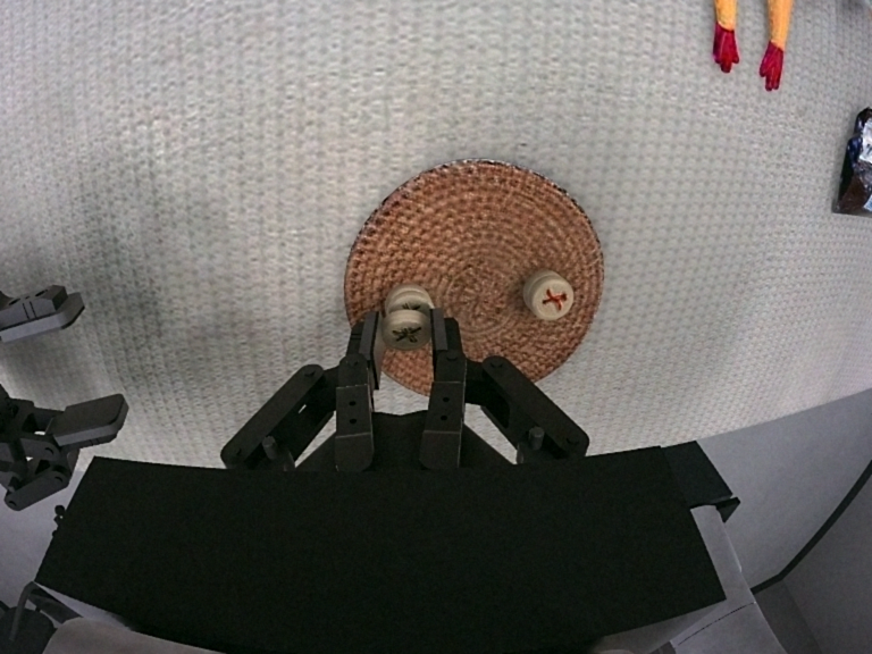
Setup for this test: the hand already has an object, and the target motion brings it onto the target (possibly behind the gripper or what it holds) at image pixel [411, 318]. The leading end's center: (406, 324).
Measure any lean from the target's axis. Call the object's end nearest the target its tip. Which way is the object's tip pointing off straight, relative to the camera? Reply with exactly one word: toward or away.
toward
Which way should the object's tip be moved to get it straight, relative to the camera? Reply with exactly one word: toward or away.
away
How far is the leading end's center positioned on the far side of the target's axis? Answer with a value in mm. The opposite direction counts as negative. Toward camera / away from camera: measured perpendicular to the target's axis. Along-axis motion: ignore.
-0.6
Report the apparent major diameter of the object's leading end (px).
49 px
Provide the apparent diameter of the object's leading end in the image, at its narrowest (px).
31 px
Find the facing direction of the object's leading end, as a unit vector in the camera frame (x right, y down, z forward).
[-0.05, -0.78, 0.62]
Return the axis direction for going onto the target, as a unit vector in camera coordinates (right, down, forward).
[-0.10, -0.50, 0.86]
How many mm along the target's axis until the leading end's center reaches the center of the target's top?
7.1 mm
